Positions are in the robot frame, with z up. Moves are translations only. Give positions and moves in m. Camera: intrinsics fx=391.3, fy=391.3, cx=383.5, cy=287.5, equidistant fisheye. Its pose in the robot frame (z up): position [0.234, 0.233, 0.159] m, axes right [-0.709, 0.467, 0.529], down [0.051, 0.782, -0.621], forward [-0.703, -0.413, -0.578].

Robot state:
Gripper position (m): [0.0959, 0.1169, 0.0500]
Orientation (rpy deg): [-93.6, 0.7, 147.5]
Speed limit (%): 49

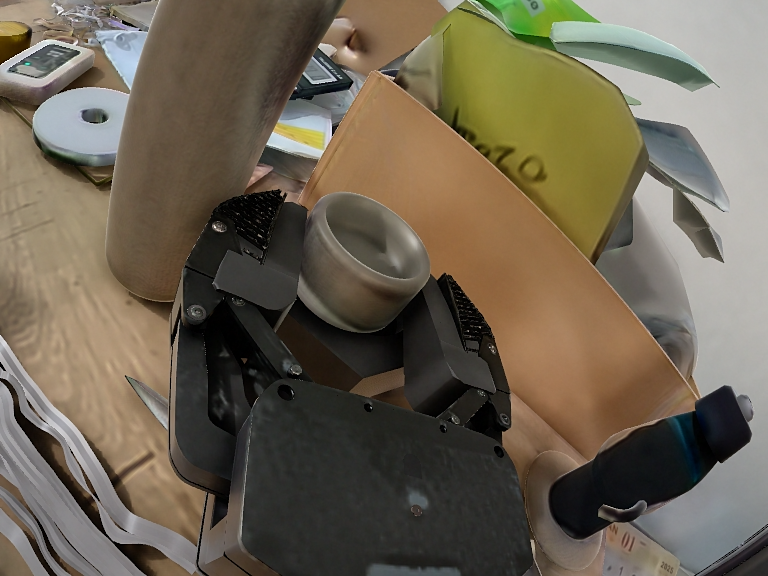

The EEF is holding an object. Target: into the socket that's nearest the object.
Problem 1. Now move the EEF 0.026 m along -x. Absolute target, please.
[0.0699, 0.1169, 0.0500]
